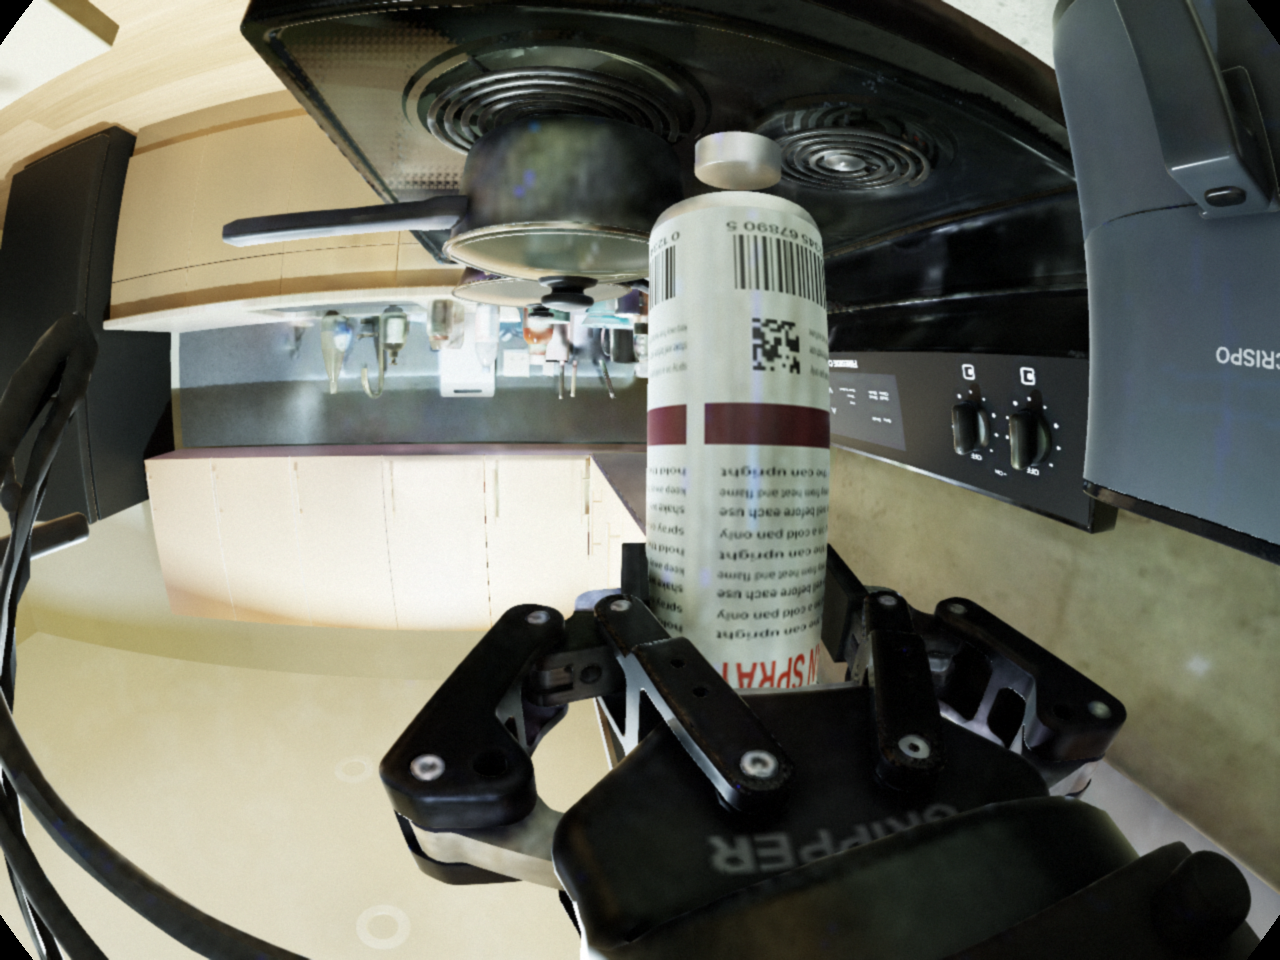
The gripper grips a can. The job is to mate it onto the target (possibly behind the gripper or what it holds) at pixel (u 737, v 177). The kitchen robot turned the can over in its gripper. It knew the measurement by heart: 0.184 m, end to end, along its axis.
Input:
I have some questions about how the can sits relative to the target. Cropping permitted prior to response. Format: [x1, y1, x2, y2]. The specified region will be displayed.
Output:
[450, 120, 930, 600]
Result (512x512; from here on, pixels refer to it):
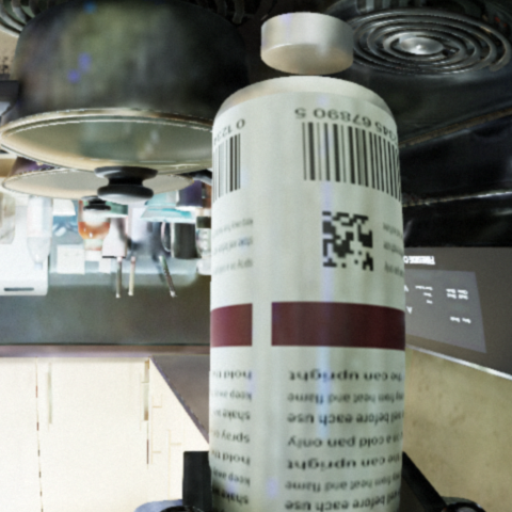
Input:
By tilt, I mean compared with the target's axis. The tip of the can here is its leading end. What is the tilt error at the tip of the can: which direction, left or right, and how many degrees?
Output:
Left, 3°
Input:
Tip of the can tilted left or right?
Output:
Left
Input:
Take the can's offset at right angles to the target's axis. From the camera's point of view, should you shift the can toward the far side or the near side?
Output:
The near side
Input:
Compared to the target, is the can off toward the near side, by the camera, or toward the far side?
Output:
Toward the far side, 8 mm.
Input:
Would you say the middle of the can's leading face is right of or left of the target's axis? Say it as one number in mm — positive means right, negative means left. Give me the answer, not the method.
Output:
-1
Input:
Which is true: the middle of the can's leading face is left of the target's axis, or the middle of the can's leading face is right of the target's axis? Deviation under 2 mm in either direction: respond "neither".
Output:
neither
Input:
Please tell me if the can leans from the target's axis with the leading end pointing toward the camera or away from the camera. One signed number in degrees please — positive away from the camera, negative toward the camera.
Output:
+10
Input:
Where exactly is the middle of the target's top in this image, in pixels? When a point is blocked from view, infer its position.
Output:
(307, 61)
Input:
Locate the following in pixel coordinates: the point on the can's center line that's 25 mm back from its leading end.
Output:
(306, 194)
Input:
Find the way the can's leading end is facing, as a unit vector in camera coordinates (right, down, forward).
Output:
[0.01, -1.00, -0.03]
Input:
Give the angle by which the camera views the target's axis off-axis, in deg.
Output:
69°
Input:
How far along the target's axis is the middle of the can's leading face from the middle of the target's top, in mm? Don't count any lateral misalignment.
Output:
14 mm
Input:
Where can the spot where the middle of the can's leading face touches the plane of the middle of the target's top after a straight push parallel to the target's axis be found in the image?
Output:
(304, 70)
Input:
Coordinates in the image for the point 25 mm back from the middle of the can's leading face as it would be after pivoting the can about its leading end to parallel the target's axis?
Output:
(301, 197)
